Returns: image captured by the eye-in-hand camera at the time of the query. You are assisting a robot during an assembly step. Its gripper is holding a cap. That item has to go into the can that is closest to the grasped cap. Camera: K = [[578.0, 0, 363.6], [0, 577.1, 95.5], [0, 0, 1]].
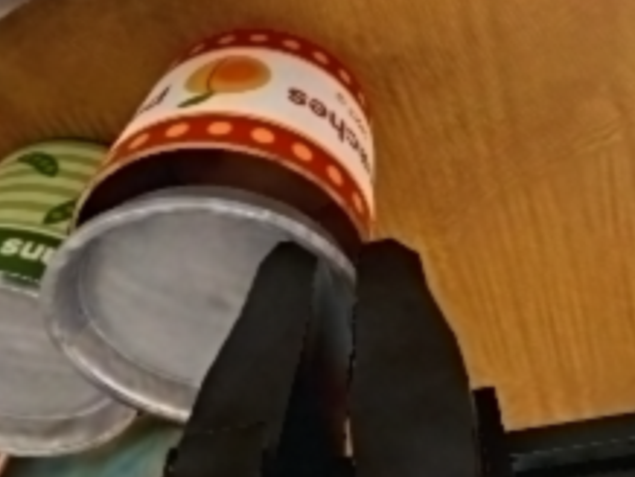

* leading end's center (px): (220, 296)
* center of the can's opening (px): (222, 265)
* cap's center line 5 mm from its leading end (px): (215, 315)
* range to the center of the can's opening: 13.4 cm
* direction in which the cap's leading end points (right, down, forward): [0.01, -0.49, 0.87]
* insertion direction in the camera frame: [0.02, -0.50, 0.87]
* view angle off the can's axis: 48°
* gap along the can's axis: 4.8 mm
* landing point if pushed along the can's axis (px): (225, 278)
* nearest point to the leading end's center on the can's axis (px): (217, 282)
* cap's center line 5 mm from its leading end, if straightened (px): (214, 315)
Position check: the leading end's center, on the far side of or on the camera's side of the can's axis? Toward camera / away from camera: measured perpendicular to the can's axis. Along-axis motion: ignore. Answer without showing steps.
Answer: far side
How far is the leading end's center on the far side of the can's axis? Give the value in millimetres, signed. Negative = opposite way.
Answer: +3.7
